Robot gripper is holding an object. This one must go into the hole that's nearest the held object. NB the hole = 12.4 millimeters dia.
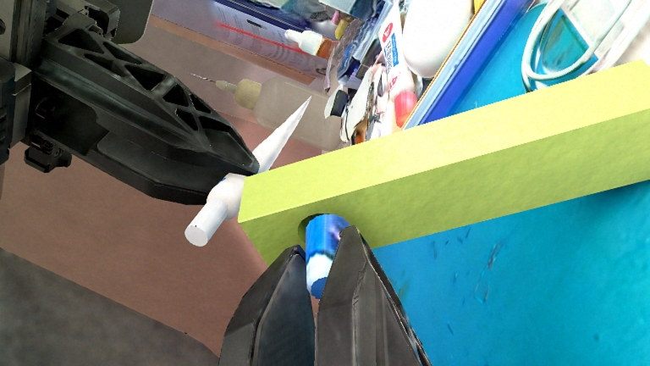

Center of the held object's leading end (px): (328, 230)
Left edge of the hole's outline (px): (297, 231)
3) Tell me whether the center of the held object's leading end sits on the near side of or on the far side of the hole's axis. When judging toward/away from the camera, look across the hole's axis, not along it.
Near side
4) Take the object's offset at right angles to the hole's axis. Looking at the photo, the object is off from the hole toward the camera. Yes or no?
Yes
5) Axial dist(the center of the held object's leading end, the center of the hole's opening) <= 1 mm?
No
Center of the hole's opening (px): (322, 231)
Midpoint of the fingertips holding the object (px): (324, 241)
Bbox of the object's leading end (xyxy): [306, 212, 351, 247]
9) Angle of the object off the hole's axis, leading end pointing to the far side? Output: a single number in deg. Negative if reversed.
5
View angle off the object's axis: 40 degrees
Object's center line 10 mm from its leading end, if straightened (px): (328, 262)
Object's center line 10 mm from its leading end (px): (328, 259)
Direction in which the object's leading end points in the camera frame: [0.01, -0.58, 0.82]
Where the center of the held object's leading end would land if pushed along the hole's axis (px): (328, 214)
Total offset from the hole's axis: 6.0 mm
